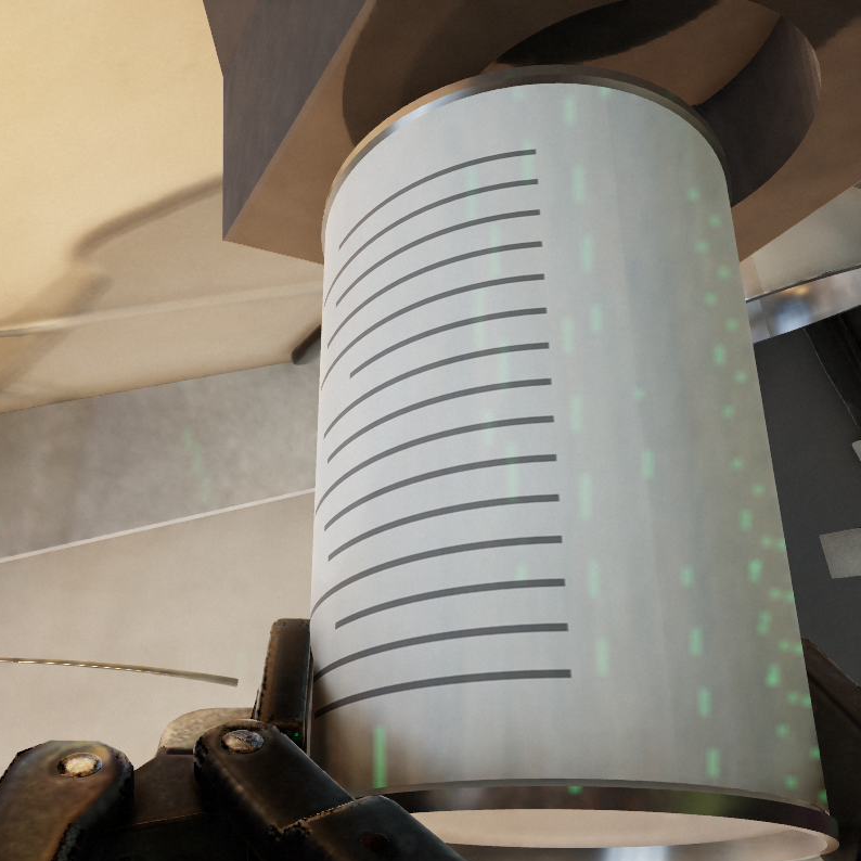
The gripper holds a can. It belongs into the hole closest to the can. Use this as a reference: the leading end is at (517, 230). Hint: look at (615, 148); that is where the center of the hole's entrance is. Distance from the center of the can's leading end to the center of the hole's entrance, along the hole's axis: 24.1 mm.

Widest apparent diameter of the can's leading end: 411 px
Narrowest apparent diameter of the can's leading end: 274 px
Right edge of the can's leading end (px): (729, 190)
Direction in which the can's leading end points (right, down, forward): [0.04, -0.92, 0.39]
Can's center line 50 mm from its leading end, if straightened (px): (542, 475)
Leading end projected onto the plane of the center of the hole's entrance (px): (507, 125)
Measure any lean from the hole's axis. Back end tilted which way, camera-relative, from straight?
Toward the camera.
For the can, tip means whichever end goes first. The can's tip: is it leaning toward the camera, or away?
away
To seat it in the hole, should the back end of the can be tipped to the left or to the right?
right
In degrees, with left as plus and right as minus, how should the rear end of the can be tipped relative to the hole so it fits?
-2°
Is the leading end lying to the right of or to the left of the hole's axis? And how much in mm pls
Left, 20 mm
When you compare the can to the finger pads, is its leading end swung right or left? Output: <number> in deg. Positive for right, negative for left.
0
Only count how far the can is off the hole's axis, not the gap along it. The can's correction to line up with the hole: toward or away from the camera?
Away
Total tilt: 6°
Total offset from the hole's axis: 25 mm
